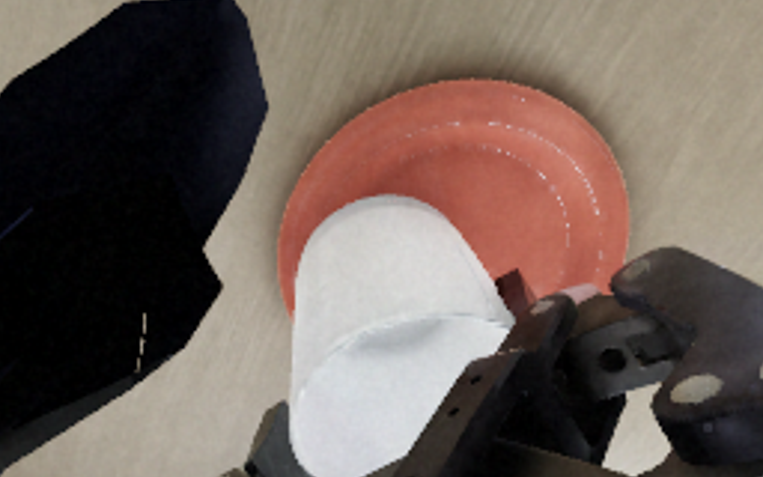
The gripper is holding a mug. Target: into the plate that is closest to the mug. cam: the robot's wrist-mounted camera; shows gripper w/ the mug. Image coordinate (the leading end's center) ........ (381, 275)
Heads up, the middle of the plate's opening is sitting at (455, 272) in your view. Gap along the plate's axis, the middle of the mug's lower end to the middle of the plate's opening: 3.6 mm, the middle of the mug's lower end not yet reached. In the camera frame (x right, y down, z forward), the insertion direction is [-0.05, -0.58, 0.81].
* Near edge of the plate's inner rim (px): (418, 133)
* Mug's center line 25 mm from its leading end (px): (390, 310)
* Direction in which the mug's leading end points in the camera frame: [-0.07, -0.59, 0.80]
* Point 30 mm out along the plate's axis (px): (472, 313)
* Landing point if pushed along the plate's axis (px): (380, 270)

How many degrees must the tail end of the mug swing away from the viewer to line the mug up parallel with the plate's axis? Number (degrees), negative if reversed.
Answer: -1.1

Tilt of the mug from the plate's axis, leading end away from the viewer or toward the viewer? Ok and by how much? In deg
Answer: Toward, 1.1°

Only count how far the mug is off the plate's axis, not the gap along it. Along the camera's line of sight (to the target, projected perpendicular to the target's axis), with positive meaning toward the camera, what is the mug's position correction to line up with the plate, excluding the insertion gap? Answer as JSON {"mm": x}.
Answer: {"mm": -11}

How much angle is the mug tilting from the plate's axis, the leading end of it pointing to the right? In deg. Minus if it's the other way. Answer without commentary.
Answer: -1.1

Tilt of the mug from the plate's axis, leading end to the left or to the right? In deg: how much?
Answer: Left, 1.1°
